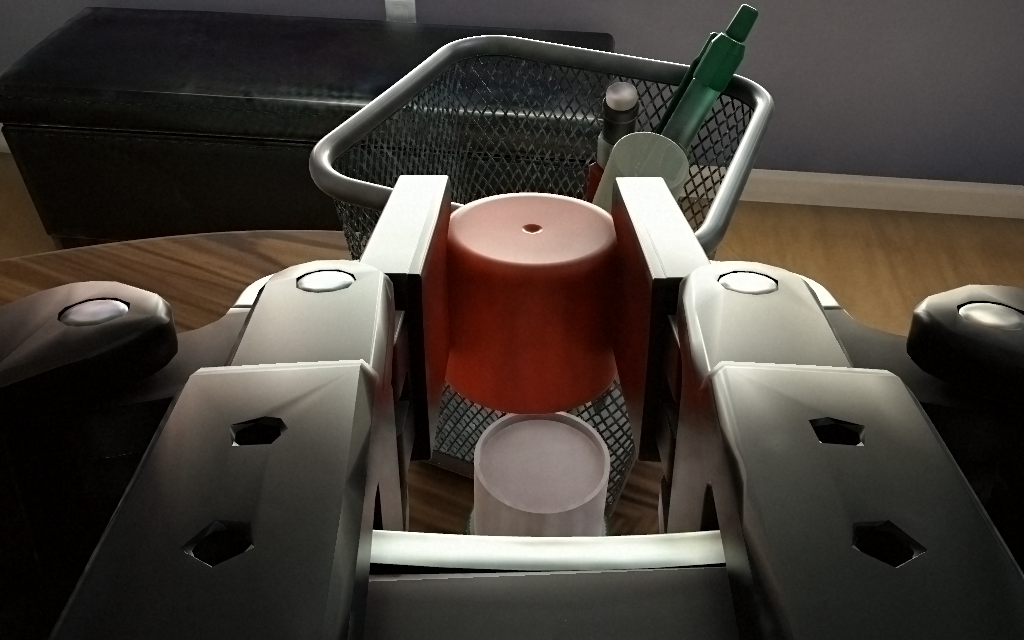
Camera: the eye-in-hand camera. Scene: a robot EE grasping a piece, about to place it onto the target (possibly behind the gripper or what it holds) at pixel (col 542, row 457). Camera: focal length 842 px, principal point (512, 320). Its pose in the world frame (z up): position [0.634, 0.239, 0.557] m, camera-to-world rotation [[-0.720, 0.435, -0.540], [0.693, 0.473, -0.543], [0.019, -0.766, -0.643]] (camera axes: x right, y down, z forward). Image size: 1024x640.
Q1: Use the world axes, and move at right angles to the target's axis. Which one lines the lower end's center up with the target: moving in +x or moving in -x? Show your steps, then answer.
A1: Move right ≈ 2.9 mm, along [-0.68, 0.74, 0.00]
Move away from the camera ≈ 3.8 mm, along [-0.74, -0.68, 0.00]
x: 2.9 × -0.68 + 3.8 × -0.74 = -4.8 mm
So: -x
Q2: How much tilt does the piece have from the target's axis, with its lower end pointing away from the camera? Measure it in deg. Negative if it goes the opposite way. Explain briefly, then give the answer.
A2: Lower end at (528, 360)
20 mm back along its center line: (531, 238)
If it were straight, that would be at (533, 249)
The difference has a component of 11.9 px away from the camera
At about 4.29 px/mm, that's 11.9 / 4.29 = 2.8 mm
Its rear end leans asin(2.8 / 20) = 8° that way, so its lower end points towards the camera
So: -8
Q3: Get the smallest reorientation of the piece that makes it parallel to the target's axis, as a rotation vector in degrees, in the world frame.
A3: [-6, 5, 0]
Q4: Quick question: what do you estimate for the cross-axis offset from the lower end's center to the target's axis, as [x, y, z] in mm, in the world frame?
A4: [-4.8, -0.4, 0.0]
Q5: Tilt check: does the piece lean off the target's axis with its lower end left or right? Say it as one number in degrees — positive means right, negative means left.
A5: 1
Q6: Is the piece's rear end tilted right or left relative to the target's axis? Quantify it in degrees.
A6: 1° left
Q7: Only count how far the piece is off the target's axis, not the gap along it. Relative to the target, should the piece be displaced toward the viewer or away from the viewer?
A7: Away from the viewer
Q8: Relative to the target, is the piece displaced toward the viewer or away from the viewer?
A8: Toward the viewer
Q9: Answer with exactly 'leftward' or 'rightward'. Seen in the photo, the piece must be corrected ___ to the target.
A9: rightward
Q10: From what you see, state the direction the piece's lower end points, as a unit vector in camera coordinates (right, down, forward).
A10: [-0.01, 0.85, 0.53]
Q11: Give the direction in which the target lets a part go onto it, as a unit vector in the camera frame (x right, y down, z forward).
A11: [-0.02, 0.77, 0.64]
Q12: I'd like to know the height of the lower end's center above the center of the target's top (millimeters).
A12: 25.8
